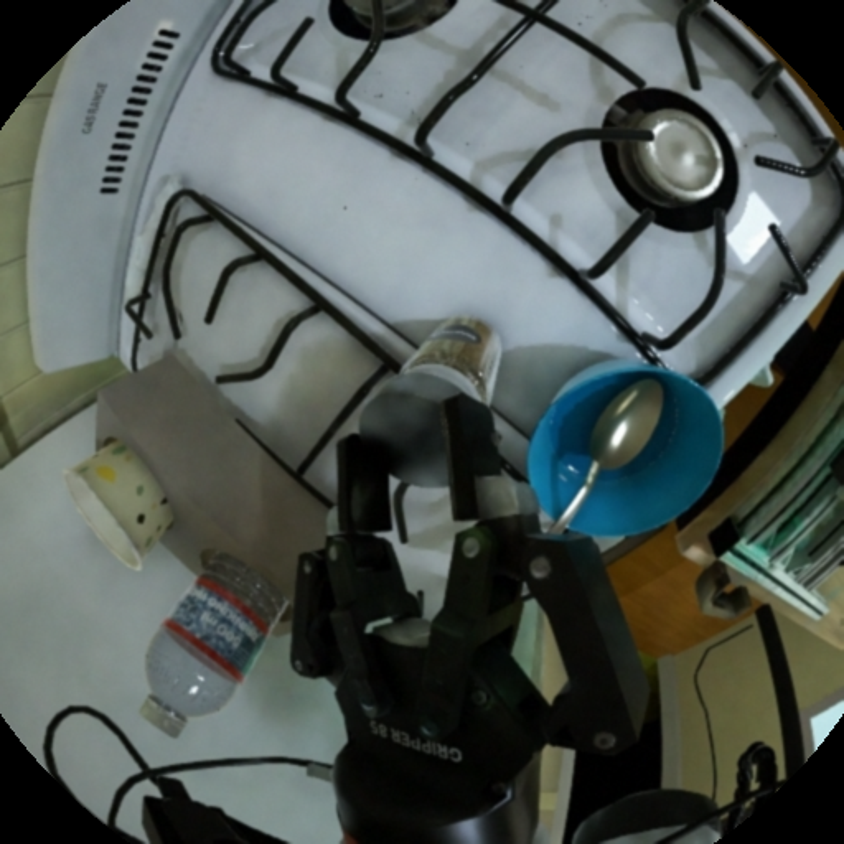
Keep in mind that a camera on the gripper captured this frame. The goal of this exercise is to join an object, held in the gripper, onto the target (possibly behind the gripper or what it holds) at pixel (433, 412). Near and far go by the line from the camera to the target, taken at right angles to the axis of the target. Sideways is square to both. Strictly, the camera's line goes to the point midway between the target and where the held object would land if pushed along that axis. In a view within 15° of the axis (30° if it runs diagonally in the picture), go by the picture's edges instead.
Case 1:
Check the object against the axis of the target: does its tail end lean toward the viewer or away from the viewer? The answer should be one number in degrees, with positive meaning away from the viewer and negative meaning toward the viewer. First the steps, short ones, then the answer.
If it were straight, the object would be seen about 33° from end-on
It's seen about 43° from end-on
Its tail end leans 43 - 33 = 10° away from the viewer, so its leading end points toward the viewer
Answer: +10
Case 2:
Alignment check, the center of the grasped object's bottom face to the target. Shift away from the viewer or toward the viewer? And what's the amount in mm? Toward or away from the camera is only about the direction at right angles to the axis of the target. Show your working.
Leading end at (426, 422), target at (433, 412)
Gap along the axis ≈ 9.1 mm
Pushed straight on, it lands at (432, 411)
Its miss has a component of 0.0 px away from the viewer
Scale that way ≈ 2.12 px/mm
Offset = 0.0 / 2.12 = 0.0 mm
Answer: 0.0 mm
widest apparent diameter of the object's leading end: 117 px
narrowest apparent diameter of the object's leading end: 86 px
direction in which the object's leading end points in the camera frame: [0.32, -0.60, 0.73]
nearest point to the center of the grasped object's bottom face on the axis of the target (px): (427, 423)
